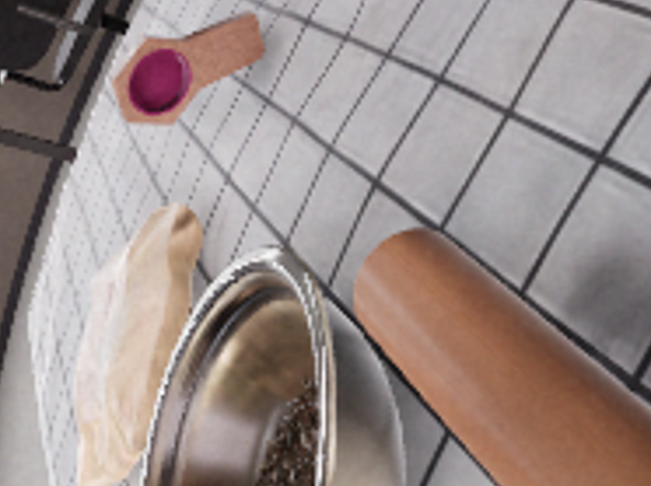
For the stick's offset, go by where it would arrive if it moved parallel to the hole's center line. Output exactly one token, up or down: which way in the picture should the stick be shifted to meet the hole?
up
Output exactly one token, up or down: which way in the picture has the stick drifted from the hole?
down
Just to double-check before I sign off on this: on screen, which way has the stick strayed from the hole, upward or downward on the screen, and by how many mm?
Downward, 12.7 mm
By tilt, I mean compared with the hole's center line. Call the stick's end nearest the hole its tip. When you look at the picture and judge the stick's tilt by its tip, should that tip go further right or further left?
The tip should go further left.
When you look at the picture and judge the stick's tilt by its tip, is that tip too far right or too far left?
The tip is too far right.
